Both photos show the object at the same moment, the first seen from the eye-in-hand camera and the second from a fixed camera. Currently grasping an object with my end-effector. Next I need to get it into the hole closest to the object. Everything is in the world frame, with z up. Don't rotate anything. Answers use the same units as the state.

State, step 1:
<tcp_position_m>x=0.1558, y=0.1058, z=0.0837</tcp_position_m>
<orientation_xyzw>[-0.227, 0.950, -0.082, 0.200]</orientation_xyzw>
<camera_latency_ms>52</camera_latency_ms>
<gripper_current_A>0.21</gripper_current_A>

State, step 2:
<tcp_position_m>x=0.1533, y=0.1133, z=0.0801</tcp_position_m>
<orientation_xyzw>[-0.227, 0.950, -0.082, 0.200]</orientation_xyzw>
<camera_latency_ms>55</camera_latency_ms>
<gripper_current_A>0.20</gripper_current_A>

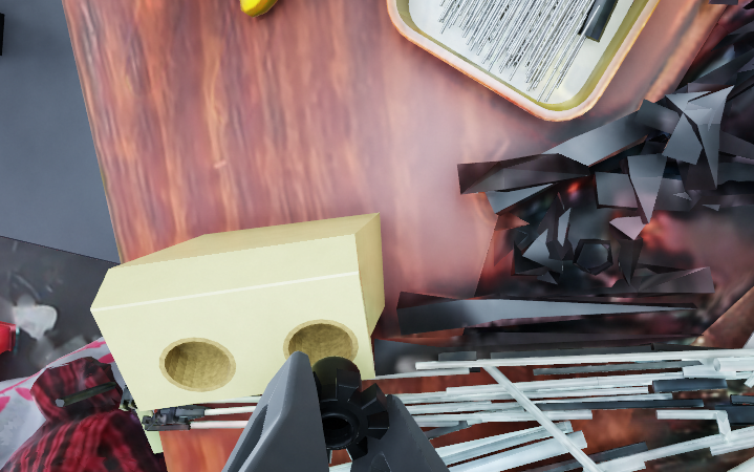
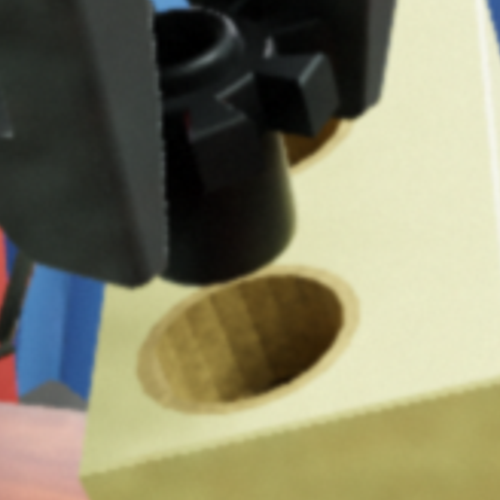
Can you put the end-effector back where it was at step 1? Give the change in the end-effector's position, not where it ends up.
x=0.0025, y=-0.0075, z=0.0036

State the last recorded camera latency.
55 ms
